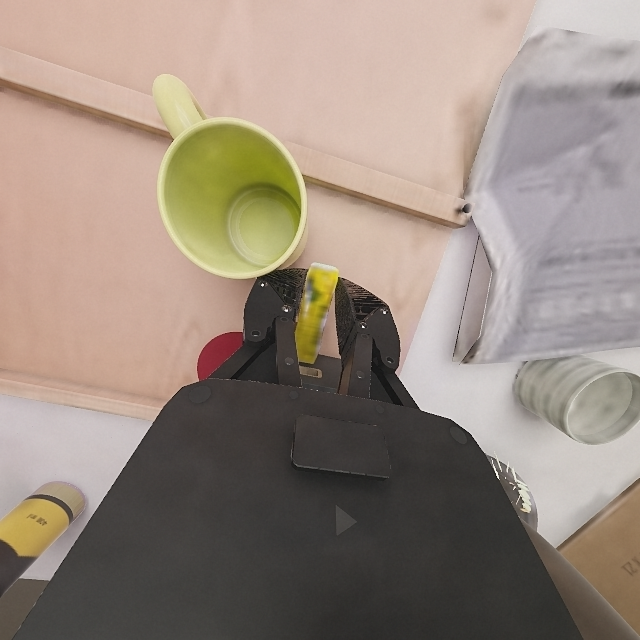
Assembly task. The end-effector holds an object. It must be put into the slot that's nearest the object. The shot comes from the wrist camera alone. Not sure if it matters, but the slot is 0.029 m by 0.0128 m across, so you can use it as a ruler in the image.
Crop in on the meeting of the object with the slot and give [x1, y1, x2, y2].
[220, 240, 380, 400]
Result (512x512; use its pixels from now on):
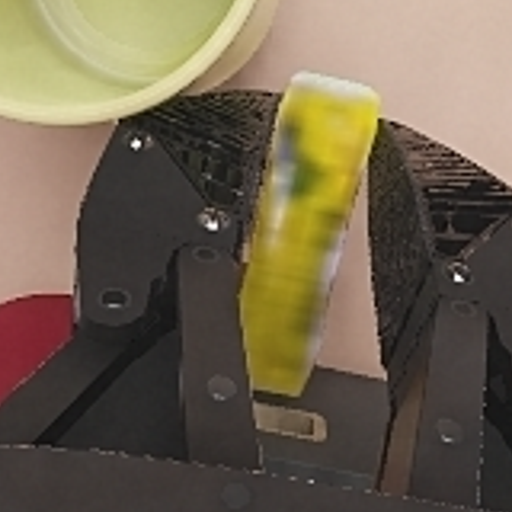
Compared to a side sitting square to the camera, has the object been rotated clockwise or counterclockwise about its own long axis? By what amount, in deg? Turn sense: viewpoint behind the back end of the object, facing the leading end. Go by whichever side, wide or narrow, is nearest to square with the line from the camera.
counterclockwise, 4°
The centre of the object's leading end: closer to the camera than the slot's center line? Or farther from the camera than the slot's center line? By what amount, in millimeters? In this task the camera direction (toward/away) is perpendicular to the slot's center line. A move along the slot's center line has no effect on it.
farther, 14.0 mm
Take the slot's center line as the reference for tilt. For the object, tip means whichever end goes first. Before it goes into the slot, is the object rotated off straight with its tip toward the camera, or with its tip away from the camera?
It's rotated with its tip away from the camera.
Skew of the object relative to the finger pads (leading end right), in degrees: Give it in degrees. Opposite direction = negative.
+1
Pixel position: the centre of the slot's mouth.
(263, 416)
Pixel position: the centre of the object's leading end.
(264, 383)
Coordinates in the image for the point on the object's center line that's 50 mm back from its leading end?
(299, 237)
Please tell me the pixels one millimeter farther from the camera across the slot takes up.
1.6
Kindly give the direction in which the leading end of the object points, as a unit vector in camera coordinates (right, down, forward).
[-0.22, 0.85, 0.47]
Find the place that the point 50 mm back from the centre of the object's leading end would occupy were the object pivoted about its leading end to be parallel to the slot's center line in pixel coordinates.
(302, 222)
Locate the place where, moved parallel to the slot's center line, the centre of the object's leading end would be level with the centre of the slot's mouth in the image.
(262, 394)
